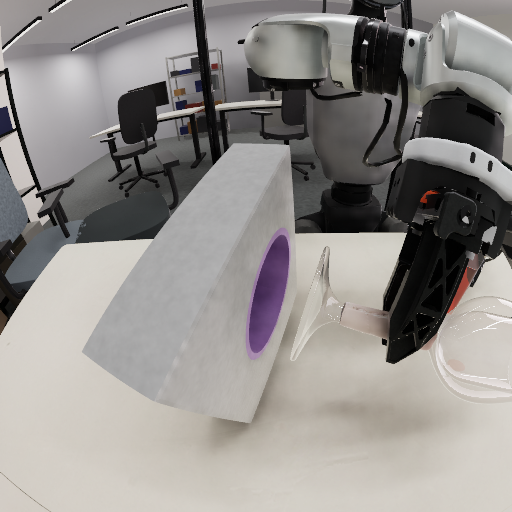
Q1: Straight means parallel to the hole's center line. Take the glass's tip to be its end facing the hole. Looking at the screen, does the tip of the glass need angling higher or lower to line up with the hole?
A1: Lower
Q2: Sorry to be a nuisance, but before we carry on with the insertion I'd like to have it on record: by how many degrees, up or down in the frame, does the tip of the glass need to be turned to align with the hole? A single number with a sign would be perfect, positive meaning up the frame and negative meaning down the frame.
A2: -4°
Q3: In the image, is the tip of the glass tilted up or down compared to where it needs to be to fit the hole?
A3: up
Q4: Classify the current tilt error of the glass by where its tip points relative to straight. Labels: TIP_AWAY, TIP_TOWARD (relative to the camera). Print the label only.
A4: TIP_TOWARD
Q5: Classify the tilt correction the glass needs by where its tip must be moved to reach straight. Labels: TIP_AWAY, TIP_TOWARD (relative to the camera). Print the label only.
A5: TIP_AWAY
